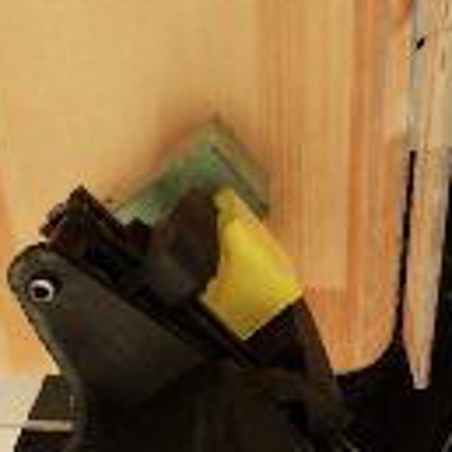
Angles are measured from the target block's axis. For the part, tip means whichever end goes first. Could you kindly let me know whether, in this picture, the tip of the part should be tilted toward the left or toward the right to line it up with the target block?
The tip should be tilted toward the right.
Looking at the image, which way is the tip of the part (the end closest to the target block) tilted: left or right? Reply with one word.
left
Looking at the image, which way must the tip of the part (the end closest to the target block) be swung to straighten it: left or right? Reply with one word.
right
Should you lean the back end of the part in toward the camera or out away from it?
away
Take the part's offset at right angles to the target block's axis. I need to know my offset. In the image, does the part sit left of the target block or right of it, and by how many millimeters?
Right of it, 18 mm
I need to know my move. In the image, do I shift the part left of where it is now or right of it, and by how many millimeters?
Left of it, 18 mm
